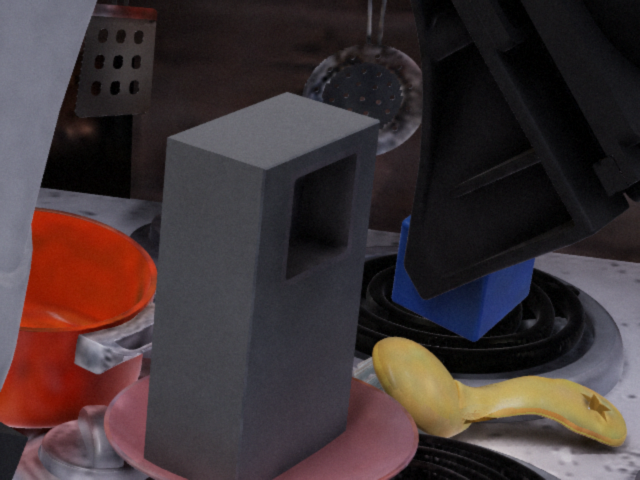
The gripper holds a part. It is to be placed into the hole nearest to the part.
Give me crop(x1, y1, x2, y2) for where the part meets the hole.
crop(220, 0, 590, 370)
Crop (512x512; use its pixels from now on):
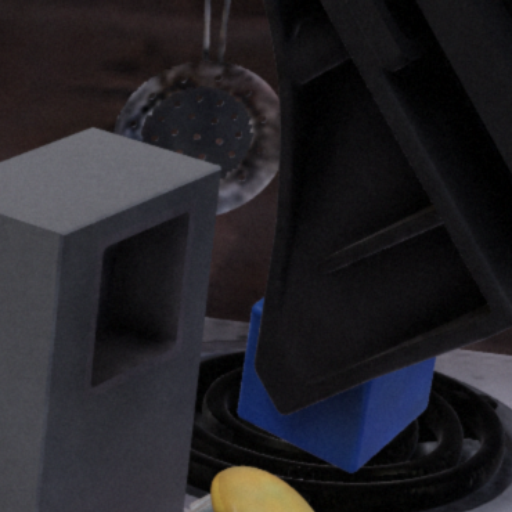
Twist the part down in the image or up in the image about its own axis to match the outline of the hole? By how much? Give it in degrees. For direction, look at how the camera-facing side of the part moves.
12° up
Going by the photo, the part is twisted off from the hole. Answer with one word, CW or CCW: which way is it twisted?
CCW
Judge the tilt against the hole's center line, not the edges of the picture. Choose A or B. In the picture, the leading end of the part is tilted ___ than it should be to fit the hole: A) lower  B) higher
B
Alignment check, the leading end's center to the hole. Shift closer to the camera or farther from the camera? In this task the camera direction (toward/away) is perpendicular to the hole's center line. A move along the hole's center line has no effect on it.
Farther
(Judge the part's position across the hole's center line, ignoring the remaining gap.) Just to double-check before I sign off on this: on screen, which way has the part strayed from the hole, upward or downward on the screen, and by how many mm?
Upward, 3.3 mm
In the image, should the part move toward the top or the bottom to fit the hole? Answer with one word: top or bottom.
bottom
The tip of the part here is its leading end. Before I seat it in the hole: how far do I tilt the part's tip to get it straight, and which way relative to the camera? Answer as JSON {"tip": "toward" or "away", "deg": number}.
{"tip": "away", "deg": 4}
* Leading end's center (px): [281, 329]
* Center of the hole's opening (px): [140, 298]
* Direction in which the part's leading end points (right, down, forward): [-0.81, -0.41, 0.42]
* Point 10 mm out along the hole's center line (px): [179, 311]
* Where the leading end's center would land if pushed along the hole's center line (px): [142, 283]
